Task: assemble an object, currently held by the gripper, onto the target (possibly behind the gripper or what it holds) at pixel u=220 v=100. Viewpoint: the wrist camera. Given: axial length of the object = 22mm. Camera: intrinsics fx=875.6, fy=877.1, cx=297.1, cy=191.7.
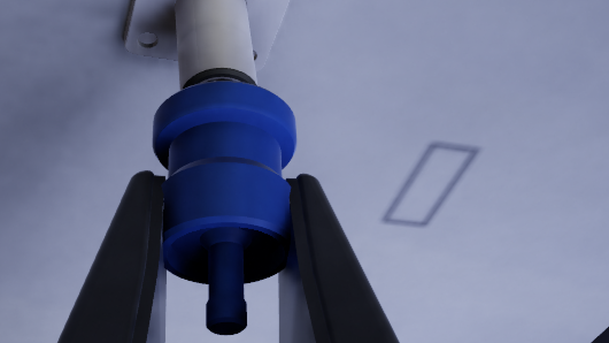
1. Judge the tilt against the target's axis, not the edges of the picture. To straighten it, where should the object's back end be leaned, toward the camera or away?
It should be leaned toward the camera.
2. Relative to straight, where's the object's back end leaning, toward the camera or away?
It's leaning away from the camera.
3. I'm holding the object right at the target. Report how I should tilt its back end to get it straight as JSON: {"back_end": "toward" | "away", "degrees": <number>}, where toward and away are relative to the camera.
{"back_end": "toward", "degrees": 7}
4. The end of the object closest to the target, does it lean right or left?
It leans right.
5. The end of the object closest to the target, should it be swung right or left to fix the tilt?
It should be swung left.
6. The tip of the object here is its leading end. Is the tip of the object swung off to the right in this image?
Yes.
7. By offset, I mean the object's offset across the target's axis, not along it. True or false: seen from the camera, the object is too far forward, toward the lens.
True
